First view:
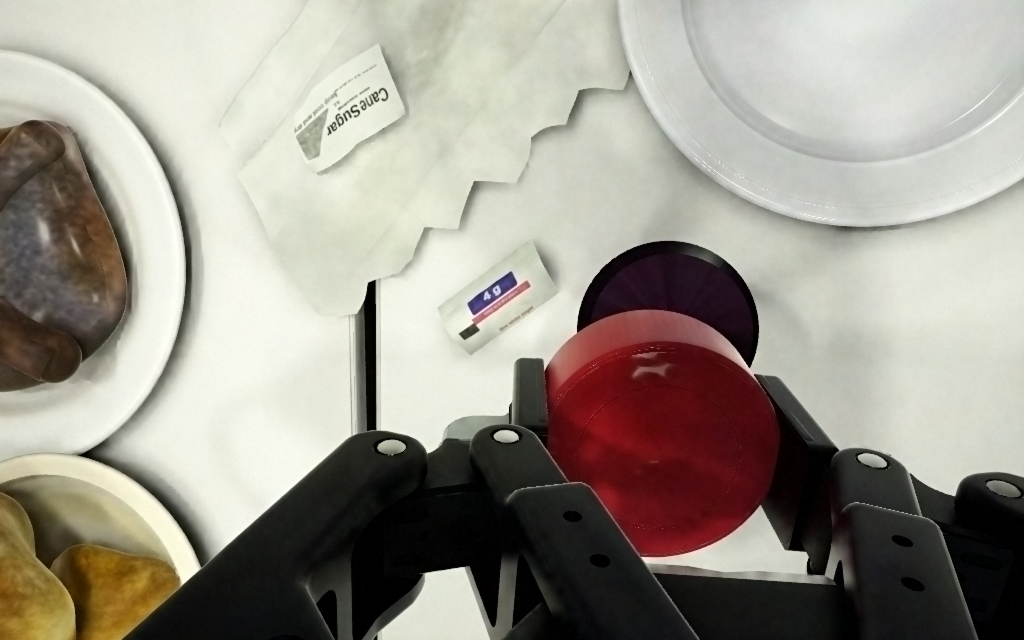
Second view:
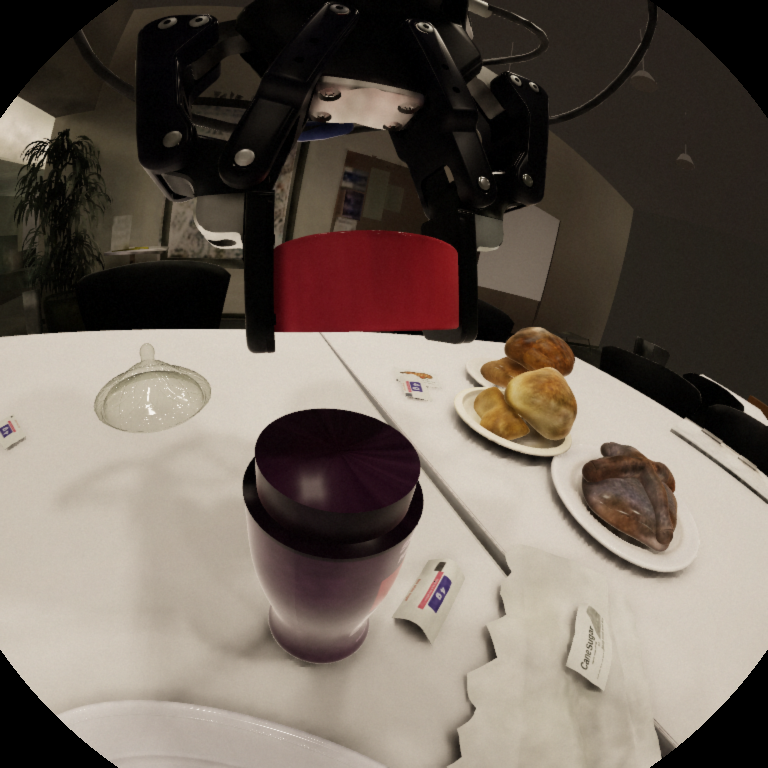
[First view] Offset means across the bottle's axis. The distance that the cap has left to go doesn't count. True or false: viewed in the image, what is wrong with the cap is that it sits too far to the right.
False
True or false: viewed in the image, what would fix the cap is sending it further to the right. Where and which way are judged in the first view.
True
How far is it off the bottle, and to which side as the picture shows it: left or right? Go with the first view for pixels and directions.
8 mm to the left
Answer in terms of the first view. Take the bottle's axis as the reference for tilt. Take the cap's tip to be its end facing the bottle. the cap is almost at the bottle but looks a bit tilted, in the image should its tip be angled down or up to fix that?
its tip should be angled down.
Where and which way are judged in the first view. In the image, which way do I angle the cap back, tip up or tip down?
Tip down
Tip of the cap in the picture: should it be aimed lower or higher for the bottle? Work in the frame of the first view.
lower
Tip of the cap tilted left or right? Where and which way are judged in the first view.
Left
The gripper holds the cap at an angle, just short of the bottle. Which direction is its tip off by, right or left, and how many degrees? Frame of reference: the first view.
Left, 4.9 degrees
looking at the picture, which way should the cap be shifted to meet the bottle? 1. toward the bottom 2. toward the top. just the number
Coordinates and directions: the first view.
2
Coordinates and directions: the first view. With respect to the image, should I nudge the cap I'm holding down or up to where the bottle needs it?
up
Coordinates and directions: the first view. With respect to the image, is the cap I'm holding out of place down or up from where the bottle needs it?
down
